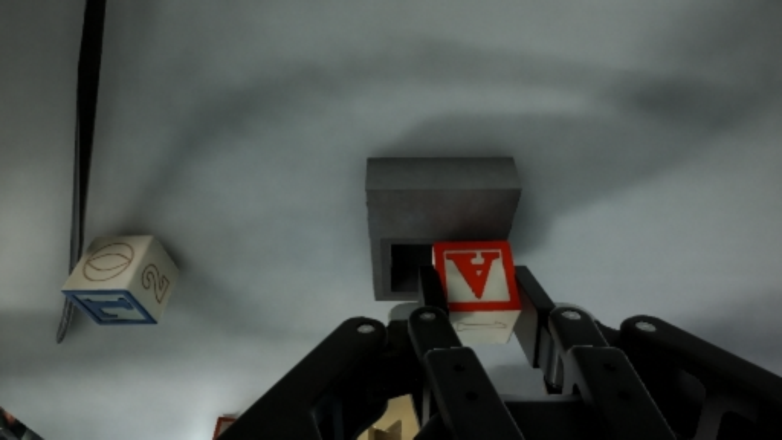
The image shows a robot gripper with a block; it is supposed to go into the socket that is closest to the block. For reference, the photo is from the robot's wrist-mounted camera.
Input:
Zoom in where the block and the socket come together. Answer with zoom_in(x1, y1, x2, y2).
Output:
zoom_in(270, 110, 600, 440)
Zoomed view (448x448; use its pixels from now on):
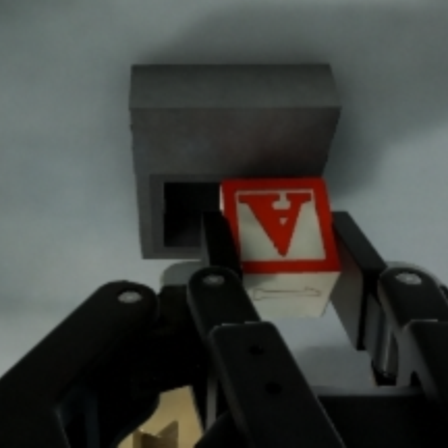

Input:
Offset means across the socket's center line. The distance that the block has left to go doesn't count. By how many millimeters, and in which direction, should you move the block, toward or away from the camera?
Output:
6.0 mm away from the camera

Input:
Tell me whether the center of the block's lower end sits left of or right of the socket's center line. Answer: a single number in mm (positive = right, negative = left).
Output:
15.8

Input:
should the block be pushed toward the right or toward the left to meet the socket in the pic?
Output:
toward the left

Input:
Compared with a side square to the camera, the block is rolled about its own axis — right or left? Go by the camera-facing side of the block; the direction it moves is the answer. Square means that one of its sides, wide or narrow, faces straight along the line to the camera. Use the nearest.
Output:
Right

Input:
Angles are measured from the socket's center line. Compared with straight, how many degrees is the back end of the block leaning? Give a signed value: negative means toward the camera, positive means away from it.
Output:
+5°

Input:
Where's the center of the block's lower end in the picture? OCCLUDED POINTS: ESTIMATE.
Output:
[267, 205]

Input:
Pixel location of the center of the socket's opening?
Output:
[218, 217]

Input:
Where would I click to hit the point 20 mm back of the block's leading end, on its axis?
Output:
[275, 264]

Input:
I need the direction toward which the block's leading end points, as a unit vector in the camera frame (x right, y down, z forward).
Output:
[0.00, -0.79, 0.62]

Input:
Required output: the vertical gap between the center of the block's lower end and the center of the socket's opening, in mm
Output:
1.6

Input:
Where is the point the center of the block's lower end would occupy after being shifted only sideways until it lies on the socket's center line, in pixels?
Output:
[218, 221]

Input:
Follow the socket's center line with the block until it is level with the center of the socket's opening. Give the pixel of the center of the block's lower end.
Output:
[267, 201]

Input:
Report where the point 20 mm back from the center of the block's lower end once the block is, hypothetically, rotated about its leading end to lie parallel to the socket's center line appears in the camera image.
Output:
[275, 261]

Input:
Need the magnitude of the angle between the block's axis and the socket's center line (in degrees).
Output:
5
